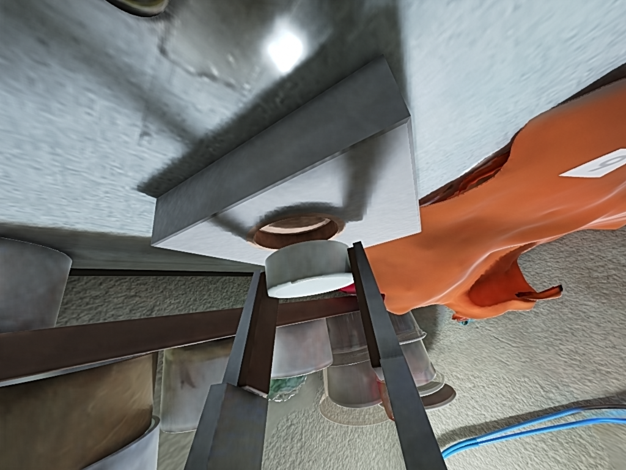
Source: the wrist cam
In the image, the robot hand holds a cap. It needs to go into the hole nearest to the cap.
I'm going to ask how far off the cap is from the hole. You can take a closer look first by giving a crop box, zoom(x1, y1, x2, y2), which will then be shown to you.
zoom(210, 170, 400, 360)
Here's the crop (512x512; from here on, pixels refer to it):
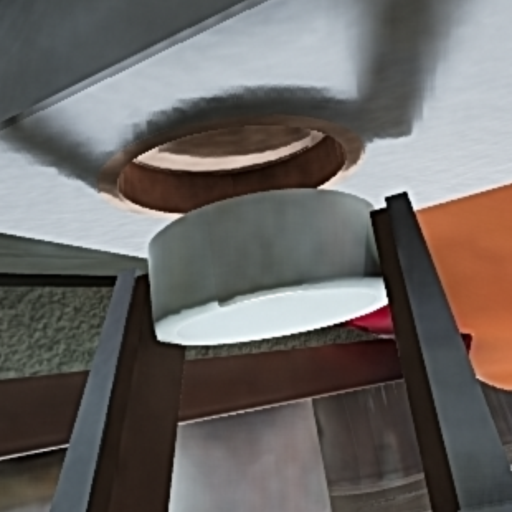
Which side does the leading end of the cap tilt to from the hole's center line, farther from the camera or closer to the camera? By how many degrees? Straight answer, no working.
Farther, 3°
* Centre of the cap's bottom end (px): (263, 232)
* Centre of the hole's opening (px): (234, 177)
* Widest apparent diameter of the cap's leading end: 231 px
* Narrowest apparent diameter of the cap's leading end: 73 px
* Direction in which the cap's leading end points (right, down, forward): [-0.17, -0.90, 0.40]
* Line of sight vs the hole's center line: 69°
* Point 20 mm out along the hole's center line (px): (249, 282)
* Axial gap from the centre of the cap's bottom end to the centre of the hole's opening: 11 mm
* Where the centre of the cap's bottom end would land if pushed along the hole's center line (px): (254, 174)
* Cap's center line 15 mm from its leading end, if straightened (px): (276, 315)
